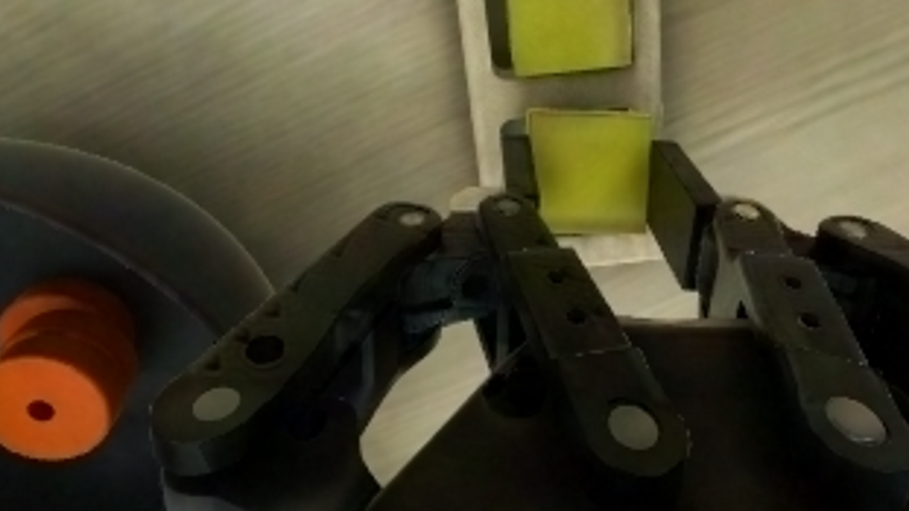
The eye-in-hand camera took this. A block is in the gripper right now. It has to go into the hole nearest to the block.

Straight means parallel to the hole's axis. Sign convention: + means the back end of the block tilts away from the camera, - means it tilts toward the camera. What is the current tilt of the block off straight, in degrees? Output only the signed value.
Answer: -13
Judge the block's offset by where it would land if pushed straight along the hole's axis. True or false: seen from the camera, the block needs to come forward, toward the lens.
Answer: False
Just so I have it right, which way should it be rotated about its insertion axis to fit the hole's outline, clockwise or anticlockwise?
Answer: Anticlockwise
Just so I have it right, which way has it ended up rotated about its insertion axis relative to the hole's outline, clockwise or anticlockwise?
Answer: Clockwise
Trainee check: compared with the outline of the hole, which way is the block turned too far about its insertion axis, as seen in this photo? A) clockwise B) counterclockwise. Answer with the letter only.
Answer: A
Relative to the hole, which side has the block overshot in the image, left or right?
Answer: Right
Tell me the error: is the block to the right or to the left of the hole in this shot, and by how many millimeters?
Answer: To the right, 3 millimeters
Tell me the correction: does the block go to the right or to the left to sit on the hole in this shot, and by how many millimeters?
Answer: To the left, 3 millimeters
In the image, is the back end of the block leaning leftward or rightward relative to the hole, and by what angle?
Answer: Rightward, 5°
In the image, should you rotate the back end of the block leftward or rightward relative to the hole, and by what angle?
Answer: Leftward, 5°
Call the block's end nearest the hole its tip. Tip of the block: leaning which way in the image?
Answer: Left
